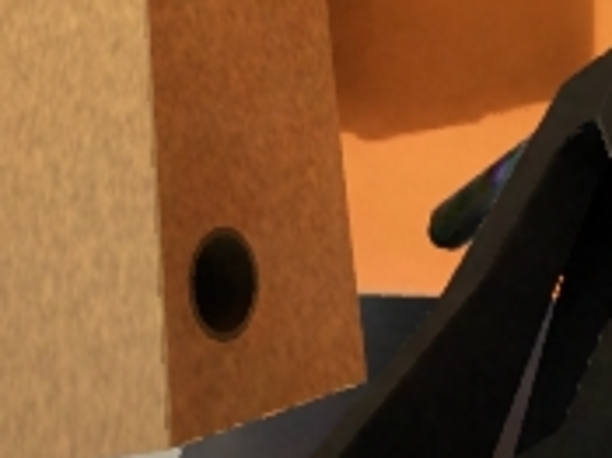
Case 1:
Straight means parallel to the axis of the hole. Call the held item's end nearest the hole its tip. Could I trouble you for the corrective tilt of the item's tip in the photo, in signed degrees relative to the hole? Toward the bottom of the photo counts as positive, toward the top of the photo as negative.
-20.4°

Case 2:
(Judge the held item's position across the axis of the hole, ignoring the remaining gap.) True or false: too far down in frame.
False

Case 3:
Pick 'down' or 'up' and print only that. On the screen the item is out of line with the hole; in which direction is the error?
up

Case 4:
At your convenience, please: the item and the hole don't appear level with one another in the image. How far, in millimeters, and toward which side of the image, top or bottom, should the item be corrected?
Toward the bottom, 0.7 mm

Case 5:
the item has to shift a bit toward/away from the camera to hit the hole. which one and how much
toward, 5.0 mm
